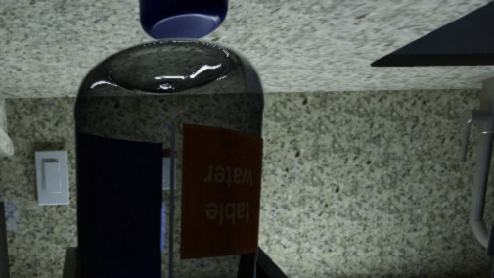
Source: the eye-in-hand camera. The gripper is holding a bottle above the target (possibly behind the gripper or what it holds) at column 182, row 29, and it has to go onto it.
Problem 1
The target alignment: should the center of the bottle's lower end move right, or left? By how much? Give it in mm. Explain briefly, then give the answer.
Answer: Leading end at x=166, y=68, target at x=182, y=29
Gap along the axis ≈ 11.7 mm
Pushed straight on, it lands at x=166, y=33
Its miss has a component of 16.3 px left
Scale that way ≈ 2.84 px/mm
Offset = 16.3 / 2.84 = 5.7 mm
Answer: right, 5.7 mm
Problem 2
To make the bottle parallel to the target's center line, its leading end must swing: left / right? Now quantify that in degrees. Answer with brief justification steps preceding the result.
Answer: Leading end at x=166, y=68
50 mm back along its center line: x=164, y=206
If it were straight, that would be at x=167, y=206
The difference has a component of 2.9 px left
At about 2.59 px/mm, that's 2.9 / 2.59 = 1.1 mm
Its tail end leans asin(1.1 / 50) = 1° that way, so its leading end points right
Answer: left, 1°
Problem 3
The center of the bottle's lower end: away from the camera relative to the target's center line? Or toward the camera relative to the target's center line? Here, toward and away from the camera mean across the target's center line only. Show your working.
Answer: Leading end at x=166, y=68, target at x=182, y=29
Gap along the axis ≈ 11.7 mm
Pushed straight on, it lands at x=166, y=33
Its miss has a component of 2.2 px away from the camera
Scale that way ≈ 1.21 px/mm
Offset = 2.2 / 1.21 = 1.8 mm
Answer: away
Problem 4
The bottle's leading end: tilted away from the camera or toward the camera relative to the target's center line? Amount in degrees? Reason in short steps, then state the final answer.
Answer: If it were straight, the bottle would be seen about 72° from end-on
It's seen about 71° from end-on
Its tail end leans 72 - 71 = 1° toward the camera, so its leading end points away from the camera
Answer: away, 1°
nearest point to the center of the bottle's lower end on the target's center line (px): x=182, y=65
